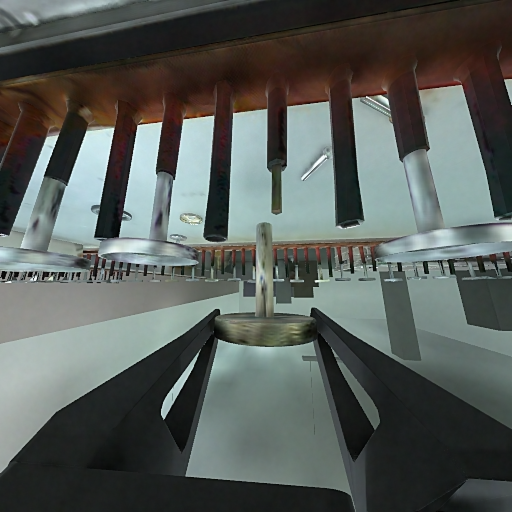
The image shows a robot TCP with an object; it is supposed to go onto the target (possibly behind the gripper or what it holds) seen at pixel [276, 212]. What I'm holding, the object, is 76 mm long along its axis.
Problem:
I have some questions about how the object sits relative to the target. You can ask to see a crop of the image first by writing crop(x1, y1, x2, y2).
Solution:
crop(210, 180, 310, 280)
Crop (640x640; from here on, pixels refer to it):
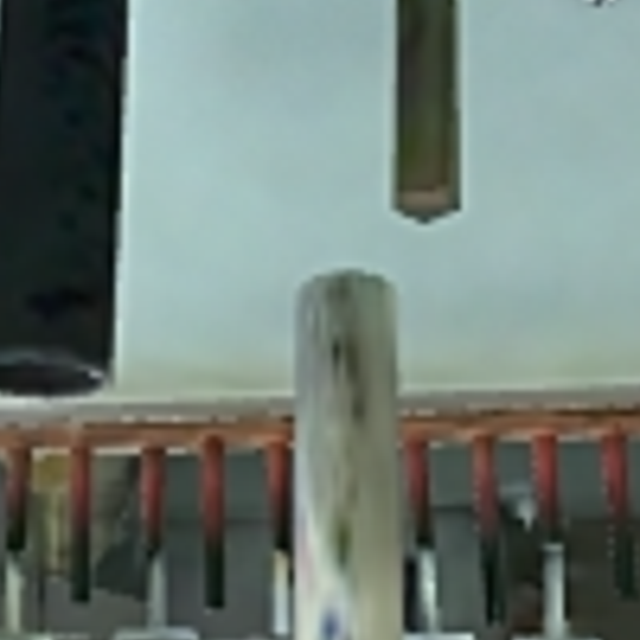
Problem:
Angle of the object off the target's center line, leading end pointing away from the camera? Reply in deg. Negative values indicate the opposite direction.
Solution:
5
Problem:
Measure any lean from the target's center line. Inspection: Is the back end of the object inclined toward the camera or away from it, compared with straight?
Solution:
The back end is inclined 5° toward the camera.
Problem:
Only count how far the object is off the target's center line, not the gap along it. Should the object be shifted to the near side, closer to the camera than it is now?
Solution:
Yes
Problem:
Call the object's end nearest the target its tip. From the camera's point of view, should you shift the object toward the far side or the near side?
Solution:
The near side
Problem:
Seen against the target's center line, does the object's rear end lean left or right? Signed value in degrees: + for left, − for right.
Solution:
0
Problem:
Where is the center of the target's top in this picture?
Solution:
[427, 209]
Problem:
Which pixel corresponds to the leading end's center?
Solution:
[347, 295]
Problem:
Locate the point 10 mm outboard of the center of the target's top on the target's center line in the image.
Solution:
[429, 288]
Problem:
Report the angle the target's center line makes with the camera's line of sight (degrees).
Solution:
64°
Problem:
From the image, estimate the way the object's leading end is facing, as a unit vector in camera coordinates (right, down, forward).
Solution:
[0.01, -0.96, 0.27]
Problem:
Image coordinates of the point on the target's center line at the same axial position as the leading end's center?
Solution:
[429, 275]
